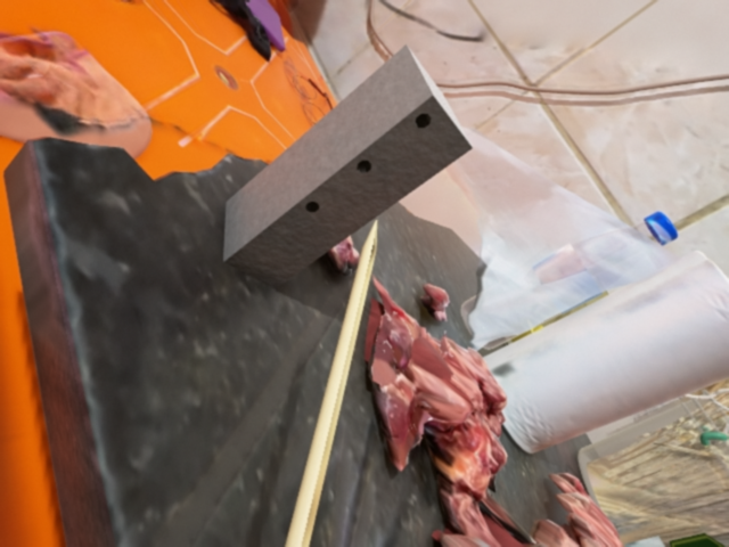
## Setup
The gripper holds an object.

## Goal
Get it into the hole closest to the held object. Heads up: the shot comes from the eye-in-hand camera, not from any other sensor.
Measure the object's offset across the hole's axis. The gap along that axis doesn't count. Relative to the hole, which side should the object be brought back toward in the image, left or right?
Right

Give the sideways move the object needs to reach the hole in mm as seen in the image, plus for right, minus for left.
+0.9 mm

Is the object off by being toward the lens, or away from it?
Away from the lens, 2.7 mm.

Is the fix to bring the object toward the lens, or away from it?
Toward the lens, 2.7 mm.

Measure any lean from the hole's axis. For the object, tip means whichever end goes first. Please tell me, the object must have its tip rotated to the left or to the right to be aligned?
To the left.

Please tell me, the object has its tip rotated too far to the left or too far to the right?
Too far to the right.

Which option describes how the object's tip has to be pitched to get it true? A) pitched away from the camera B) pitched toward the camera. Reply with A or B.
B
